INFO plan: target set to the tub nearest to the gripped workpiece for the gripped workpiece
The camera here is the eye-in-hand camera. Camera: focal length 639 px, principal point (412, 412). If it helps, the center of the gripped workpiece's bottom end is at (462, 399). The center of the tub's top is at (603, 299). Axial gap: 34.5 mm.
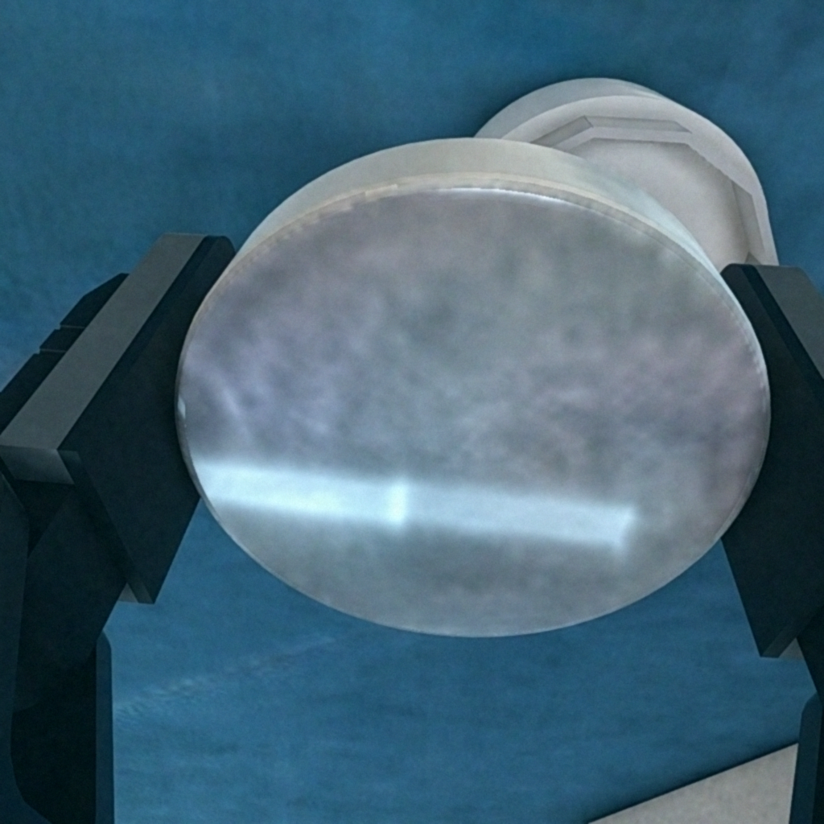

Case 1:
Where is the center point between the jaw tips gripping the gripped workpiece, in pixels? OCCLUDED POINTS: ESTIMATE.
(466, 325)

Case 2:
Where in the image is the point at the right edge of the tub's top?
(780, 259)

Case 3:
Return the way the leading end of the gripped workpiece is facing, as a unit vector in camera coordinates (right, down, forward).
[0.08, -0.61, 0.79]

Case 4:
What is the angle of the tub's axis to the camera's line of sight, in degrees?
26.2 degrees

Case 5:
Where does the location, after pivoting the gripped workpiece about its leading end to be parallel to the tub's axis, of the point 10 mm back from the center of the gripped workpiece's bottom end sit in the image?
(460, 451)

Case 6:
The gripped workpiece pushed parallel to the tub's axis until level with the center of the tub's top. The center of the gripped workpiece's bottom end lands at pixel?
(464, 284)

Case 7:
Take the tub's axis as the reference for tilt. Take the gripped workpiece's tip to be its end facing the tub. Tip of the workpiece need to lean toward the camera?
No

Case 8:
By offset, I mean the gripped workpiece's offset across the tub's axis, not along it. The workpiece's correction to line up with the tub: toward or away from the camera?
Away

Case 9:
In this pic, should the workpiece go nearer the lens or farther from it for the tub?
Farther

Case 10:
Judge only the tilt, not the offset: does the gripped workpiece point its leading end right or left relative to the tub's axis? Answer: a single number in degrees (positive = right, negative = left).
1.4

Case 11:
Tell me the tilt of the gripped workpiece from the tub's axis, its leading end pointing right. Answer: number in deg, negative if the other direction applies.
1.4
